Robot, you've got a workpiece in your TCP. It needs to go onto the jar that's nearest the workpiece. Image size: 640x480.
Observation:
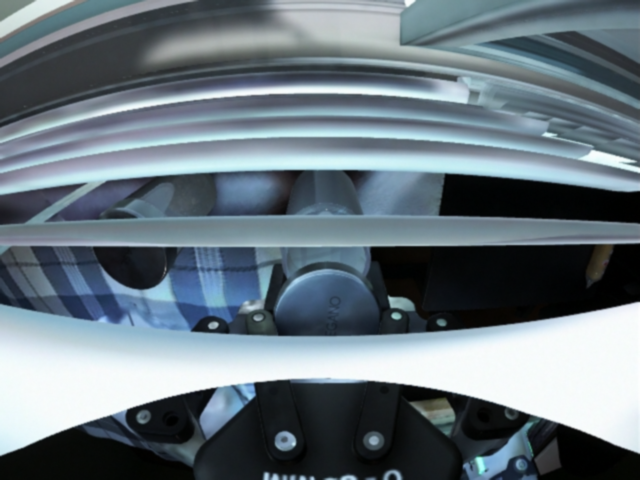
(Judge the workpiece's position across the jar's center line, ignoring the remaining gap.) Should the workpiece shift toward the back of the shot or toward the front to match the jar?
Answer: Toward the front

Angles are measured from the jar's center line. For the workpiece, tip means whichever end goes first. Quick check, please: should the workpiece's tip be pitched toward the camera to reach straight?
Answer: Yes

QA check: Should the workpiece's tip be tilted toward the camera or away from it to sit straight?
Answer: The tip should be tilted 15° toward the camera.
